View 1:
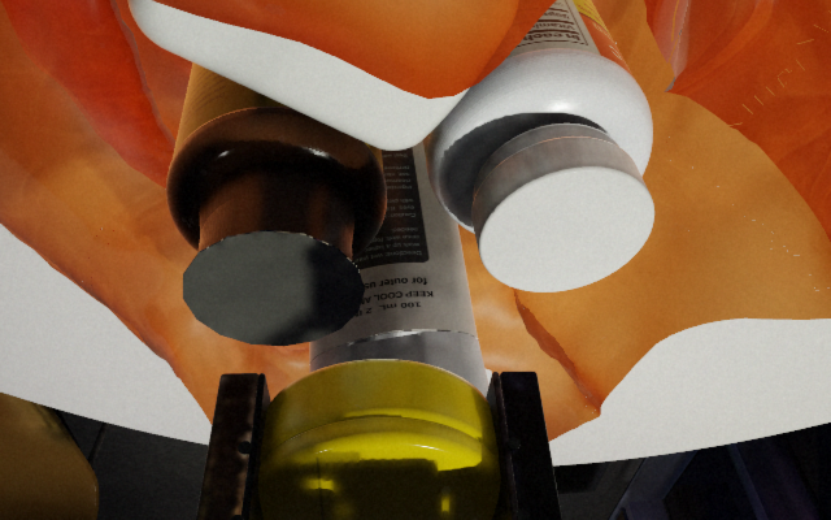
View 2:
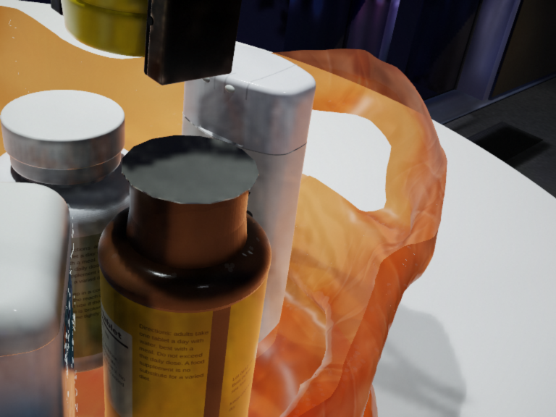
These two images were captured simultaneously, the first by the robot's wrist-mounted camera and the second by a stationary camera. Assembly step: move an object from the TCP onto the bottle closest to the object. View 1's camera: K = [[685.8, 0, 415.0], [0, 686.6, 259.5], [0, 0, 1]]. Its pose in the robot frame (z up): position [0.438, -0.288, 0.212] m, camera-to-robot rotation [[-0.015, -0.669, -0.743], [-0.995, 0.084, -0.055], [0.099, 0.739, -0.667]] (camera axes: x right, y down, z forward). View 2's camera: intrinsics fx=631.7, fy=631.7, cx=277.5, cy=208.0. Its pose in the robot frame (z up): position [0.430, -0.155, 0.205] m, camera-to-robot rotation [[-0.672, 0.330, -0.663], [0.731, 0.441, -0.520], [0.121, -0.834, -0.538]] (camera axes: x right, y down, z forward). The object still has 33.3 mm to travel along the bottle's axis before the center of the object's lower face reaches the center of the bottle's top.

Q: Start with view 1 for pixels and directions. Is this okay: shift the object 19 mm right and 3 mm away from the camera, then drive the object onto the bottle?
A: No. That move goes the wrong way. Tilt the object's back end 3 degrees right and 4 degrees away from the camera, pivoting on its leading end. Move the object 19 mm left and 3 mm away from the camera. Then guide it straight on.
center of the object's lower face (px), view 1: (379,429)
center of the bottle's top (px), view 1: (275,294)
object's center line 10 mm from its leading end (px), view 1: (379,482)
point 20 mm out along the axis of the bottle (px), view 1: (271,377)
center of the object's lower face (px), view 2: (145,23)
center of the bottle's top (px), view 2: (190,166)
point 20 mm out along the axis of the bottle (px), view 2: (194,97)
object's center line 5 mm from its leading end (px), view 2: (145,4)
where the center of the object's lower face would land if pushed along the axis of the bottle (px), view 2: (144,139)
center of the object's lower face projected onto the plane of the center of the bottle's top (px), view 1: (368,284)
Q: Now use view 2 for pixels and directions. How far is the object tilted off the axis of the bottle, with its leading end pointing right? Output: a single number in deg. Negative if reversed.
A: +1
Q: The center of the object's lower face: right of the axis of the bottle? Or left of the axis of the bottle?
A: left
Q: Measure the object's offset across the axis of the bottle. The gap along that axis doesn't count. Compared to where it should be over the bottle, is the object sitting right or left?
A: left
